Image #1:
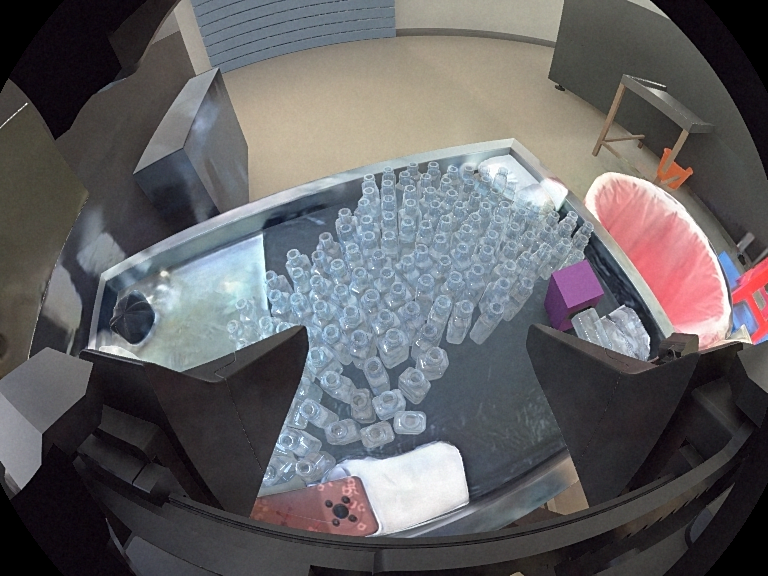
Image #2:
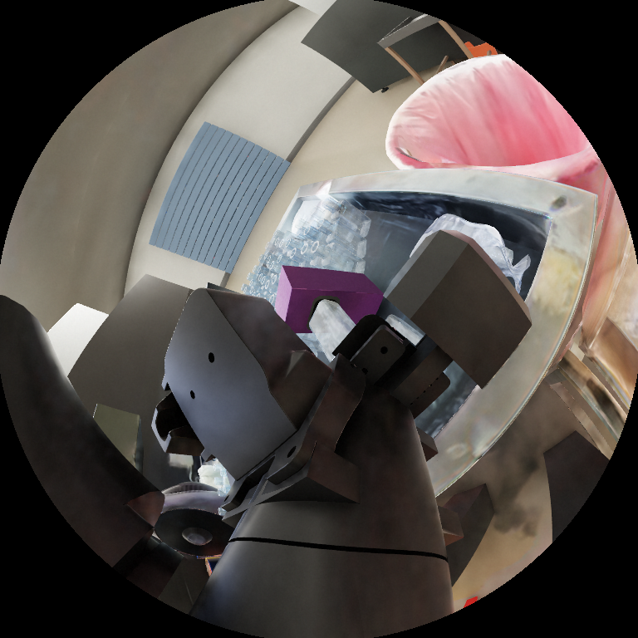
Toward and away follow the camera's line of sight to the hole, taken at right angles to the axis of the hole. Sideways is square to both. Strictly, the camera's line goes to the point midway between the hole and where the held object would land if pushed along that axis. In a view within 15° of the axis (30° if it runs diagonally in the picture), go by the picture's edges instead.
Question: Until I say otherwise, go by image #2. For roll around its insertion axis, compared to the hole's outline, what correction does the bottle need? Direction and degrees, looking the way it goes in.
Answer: Counterclockwise 13°
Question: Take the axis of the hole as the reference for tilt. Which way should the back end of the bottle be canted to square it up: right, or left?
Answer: It should be canted left.
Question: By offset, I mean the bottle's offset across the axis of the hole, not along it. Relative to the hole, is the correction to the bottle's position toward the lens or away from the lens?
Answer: Away from the lens
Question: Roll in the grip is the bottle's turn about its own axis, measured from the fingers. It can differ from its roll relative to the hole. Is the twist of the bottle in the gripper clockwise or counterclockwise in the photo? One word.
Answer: counterclockwise
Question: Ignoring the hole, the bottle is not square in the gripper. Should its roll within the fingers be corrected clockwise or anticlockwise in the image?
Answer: Clockwise
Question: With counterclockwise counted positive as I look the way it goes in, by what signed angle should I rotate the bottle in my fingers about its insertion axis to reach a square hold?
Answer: -14°
